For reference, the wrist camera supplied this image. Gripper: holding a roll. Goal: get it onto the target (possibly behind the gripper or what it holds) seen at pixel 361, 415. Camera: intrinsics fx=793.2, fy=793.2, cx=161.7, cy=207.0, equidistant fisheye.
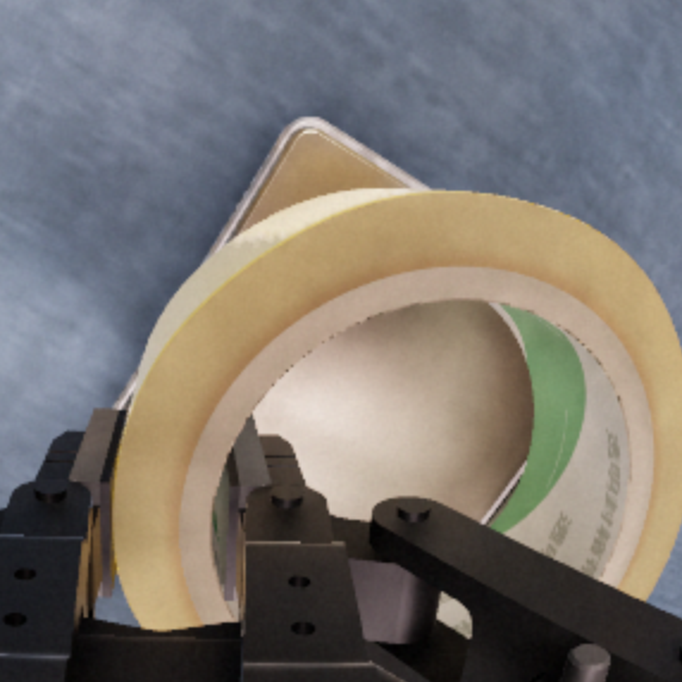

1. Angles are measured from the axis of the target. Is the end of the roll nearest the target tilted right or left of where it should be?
right

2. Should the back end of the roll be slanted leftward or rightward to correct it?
It should be slanted rightward.

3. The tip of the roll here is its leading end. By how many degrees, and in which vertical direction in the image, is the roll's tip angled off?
8° down

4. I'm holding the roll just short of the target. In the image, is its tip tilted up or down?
Down
